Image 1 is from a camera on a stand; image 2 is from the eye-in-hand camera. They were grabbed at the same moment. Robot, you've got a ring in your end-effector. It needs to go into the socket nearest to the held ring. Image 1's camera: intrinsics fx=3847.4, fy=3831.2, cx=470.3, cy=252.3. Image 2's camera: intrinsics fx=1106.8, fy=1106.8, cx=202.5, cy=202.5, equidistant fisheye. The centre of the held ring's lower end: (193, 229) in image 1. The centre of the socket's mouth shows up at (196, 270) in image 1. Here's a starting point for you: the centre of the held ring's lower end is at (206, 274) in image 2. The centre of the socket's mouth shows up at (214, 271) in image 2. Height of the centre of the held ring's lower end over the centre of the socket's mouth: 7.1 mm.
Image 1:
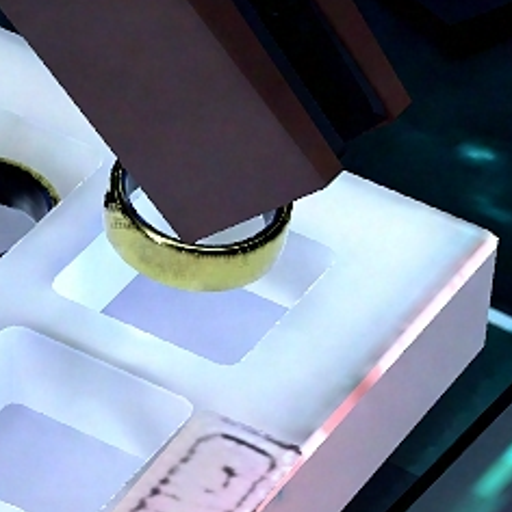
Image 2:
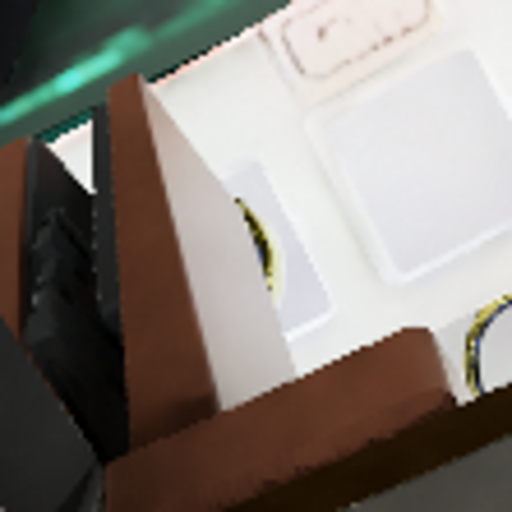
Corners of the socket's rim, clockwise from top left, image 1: (48, 287), (162, 177), (341, 253), (232, 368)
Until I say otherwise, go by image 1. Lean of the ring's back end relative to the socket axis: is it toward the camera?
Yes
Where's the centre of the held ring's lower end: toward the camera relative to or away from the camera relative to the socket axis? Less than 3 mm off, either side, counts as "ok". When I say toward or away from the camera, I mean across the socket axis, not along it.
ok
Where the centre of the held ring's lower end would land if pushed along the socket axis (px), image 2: (219, 271)
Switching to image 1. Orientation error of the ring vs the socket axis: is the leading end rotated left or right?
Left
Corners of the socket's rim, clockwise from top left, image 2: (97, 230), (252, 145), (337, 313), (176, 392)
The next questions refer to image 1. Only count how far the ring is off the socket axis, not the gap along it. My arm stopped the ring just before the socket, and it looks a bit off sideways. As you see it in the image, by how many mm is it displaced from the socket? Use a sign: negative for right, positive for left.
+0.7 mm
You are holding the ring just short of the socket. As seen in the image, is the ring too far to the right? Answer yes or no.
No
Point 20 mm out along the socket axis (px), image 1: (204, 148)
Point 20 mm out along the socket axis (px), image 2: (173, 280)
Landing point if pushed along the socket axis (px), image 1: (190, 272)
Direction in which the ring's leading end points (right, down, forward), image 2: [0.32, 0.12, 0.94]
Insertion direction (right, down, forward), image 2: [0.27, 0.00, 0.96]
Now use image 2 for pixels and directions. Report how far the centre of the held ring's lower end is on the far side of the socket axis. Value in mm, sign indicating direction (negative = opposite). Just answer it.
-0.8
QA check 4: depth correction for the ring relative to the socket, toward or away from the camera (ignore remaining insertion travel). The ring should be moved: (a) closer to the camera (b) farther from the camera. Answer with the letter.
b
